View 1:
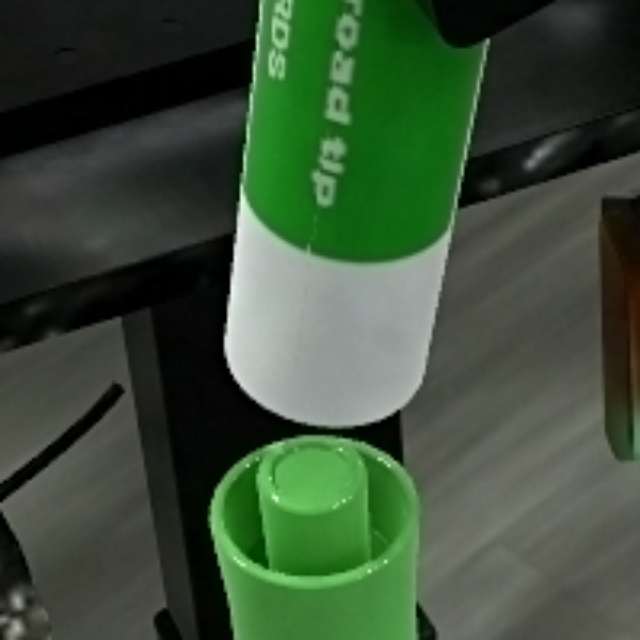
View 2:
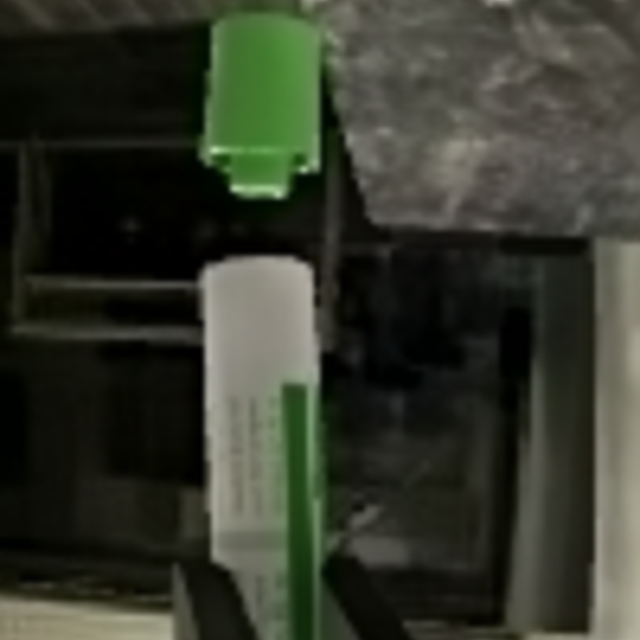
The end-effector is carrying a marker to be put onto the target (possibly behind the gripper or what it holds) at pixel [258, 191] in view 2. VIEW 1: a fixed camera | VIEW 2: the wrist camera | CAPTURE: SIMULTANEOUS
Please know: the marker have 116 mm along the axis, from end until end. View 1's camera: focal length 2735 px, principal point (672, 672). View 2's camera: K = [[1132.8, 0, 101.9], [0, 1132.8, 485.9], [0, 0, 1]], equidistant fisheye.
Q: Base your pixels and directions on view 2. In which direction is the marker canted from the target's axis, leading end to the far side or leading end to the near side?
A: Far side

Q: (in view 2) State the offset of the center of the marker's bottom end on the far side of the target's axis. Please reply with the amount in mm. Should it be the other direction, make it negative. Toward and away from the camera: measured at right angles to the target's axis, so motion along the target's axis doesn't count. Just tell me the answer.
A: -2.0

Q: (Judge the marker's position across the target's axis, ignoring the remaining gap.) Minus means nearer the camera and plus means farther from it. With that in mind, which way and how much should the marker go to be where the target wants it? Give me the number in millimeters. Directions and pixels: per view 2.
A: +2.0 mm

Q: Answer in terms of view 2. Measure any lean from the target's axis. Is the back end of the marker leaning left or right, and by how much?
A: Right, 6°

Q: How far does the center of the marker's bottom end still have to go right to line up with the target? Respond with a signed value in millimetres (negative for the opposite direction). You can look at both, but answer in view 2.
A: -0.3
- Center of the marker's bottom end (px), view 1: (324, 359)
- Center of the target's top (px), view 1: (311, 471)
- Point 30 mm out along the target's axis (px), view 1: (290, 208)
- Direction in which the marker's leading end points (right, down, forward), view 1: [-0.20, 0.63, 0.75]
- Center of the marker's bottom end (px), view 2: (256, 269)
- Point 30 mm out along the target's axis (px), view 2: (248, 382)
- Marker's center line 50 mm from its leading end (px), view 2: (270, 597)
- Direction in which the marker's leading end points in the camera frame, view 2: [-0.03, -1.00, 0.06]
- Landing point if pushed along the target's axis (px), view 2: (260, 189)
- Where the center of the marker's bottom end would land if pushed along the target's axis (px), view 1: (331, 463)
